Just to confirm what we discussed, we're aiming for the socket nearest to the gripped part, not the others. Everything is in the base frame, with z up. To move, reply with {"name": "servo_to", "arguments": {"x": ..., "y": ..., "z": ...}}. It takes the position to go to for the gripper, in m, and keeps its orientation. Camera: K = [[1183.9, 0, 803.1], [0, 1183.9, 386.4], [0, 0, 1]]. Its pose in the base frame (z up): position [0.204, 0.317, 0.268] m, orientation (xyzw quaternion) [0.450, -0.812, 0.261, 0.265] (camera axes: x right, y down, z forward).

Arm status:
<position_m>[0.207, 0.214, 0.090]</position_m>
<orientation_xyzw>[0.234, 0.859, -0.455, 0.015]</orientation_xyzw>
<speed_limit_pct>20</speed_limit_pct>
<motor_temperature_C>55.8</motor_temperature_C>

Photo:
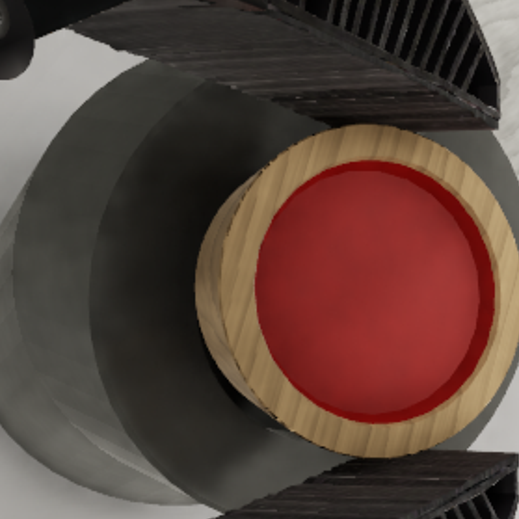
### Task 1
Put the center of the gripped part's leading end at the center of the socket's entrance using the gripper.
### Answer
{"name": "servo_to", "arguments": {"x": 0.206, "y": 0.206, "z": 0.079}}

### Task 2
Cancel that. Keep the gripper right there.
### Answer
{"name": "servo_to", "arguments": {"x": 0.207, "y": 0.214, "z": 0.090}}

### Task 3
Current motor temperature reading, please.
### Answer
55.8 C
